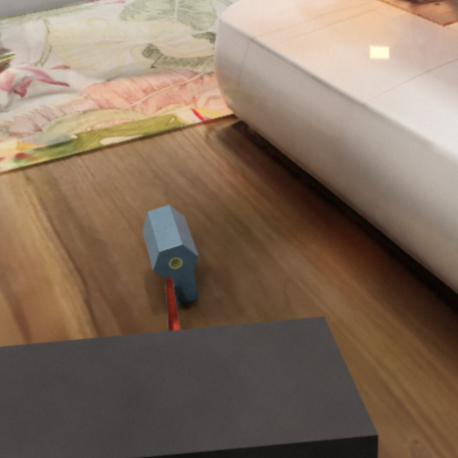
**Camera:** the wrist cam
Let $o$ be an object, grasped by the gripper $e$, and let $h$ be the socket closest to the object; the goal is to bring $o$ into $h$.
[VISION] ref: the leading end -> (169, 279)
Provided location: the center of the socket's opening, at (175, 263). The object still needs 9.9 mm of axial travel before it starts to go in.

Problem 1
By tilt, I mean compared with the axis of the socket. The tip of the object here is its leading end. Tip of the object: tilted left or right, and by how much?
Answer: Right by 8°
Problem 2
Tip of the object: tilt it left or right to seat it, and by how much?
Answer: Left by 8°
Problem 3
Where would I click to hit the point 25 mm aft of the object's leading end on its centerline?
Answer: (172, 319)
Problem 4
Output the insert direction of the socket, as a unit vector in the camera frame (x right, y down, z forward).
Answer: [-0.20, -0.56, 0.80]
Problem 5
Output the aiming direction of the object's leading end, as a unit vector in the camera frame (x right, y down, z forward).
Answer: [-0.08, -0.61, 0.79]
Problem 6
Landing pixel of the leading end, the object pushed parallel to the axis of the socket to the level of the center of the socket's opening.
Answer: (165, 265)
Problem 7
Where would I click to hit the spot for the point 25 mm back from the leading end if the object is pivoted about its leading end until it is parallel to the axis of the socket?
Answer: (179, 317)
